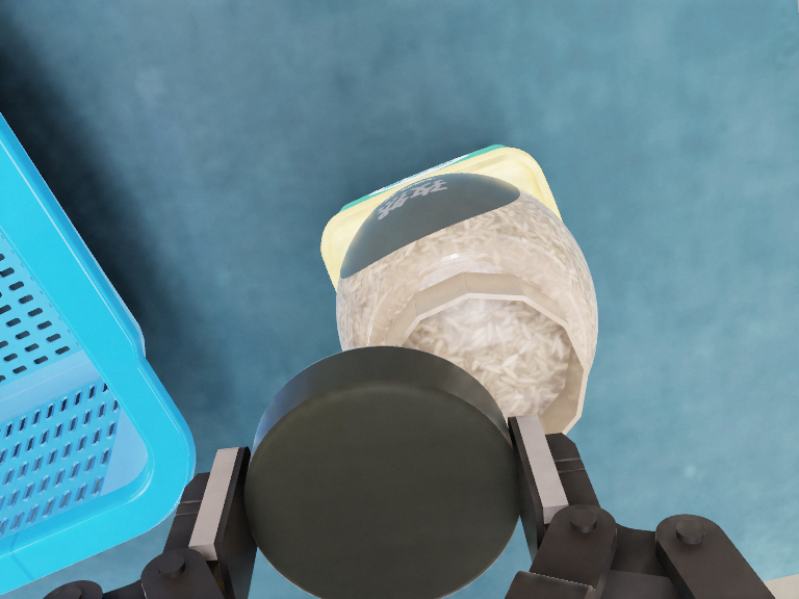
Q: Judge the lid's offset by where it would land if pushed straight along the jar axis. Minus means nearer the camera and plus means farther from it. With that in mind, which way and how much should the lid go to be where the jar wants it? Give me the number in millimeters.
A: -2.1 mm
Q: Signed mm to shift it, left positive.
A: -28.8 mm
